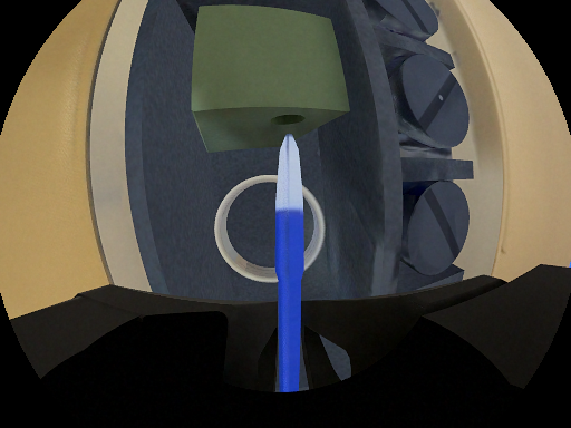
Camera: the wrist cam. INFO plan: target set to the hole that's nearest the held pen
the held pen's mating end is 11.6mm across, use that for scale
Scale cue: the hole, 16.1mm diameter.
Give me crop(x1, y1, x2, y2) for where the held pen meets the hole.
crop(200, 110, 340, 250)
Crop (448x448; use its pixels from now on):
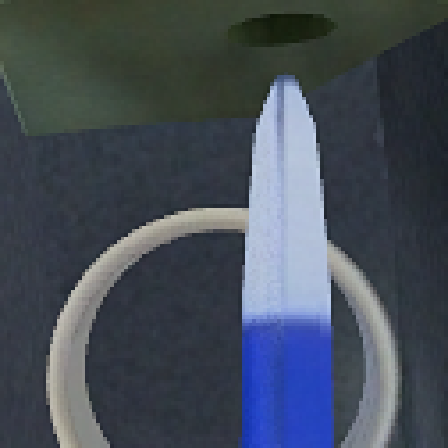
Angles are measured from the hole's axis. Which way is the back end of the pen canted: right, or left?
It's canted left.
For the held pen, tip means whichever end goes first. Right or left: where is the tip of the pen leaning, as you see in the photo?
right
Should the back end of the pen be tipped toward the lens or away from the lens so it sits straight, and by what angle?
Away from the lens, 16.8°
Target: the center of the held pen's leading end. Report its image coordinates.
[285, 79]
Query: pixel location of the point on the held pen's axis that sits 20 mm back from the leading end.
[286, 211]
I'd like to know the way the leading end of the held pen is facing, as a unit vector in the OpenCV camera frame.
[0.00, -0.99, 0.11]
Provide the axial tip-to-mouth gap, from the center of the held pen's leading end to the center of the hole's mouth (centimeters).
0.67 cm
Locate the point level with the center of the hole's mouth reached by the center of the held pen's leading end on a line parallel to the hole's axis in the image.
[281, 35]
